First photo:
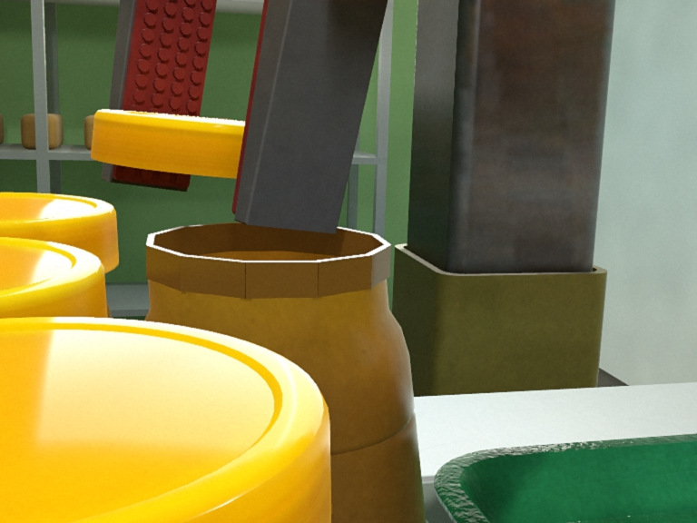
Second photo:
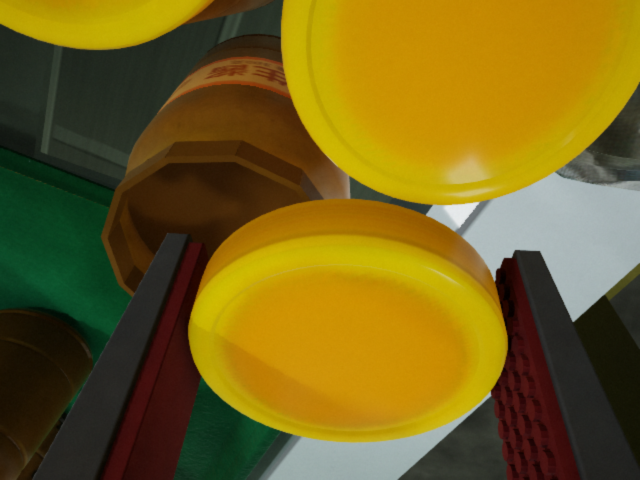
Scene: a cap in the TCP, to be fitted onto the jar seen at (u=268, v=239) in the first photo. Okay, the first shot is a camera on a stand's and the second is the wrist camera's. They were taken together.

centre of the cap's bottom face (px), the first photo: (219, 167)
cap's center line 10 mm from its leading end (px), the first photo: (222, 125)
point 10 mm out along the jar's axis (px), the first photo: (269, 193)
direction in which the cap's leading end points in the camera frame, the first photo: [-0.10, 0.98, 0.16]
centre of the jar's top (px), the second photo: (221, 261)
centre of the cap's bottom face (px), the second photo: (345, 319)
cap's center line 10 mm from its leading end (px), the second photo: (344, 360)
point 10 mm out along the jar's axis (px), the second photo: (211, 291)
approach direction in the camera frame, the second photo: [0.05, -0.58, 0.81]
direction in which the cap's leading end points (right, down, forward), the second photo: [0.07, -0.63, 0.77]
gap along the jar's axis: 13.2 mm
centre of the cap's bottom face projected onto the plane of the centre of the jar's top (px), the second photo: (345, 277)
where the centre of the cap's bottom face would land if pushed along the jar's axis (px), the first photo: (218, 221)
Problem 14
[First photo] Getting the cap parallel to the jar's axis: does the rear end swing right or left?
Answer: left
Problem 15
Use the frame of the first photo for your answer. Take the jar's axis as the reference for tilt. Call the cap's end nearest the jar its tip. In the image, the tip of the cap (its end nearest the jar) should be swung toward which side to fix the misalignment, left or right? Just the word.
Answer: right
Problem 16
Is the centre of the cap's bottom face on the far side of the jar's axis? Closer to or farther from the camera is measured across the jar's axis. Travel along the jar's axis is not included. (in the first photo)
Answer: yes
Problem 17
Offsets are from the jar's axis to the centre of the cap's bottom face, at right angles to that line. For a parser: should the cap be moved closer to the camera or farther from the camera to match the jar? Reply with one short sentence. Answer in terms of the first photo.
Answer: It should be moved closer to the camera.
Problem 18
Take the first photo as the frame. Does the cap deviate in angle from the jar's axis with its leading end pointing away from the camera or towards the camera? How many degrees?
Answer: towards, 1°
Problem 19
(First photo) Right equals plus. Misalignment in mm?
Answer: -11.3 mm
